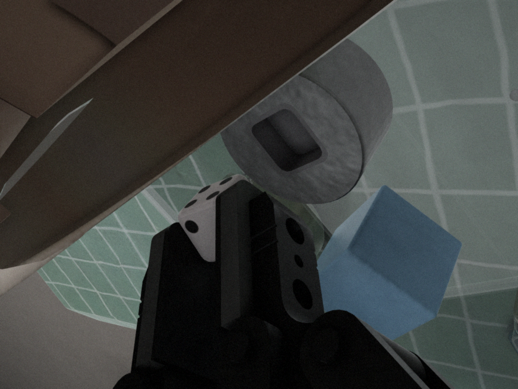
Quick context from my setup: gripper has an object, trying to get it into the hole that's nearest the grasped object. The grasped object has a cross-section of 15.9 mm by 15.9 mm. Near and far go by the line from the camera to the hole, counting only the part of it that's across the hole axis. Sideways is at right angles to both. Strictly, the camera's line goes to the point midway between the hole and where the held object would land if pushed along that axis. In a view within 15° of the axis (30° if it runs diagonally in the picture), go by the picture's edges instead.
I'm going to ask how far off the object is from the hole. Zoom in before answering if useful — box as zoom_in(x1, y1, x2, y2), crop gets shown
zoom_in(150, 20, 400, 270)
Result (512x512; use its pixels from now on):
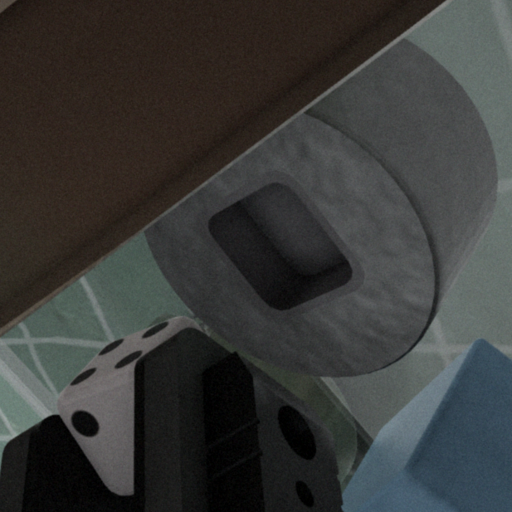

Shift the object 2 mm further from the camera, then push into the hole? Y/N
No. Swing the object's rear end 13.0° further from the camera, pivoting on its leading end. Roll it 7.2° anticlockwise, as seen from its rear end. Then make that move, and guide it straight in.

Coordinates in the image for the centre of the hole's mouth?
(278, 249)

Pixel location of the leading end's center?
(178, 373)

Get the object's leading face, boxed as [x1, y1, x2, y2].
[104, 305, 255, 436]

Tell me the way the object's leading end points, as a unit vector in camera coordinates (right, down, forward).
[0.38, -0.49, 0.79]

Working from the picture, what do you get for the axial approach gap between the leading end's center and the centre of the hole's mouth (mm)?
31 mm

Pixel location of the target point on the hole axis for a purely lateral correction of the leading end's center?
(173, 380)

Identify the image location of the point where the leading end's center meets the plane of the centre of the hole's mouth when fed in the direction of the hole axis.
(284, 242)

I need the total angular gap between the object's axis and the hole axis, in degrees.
13.0°
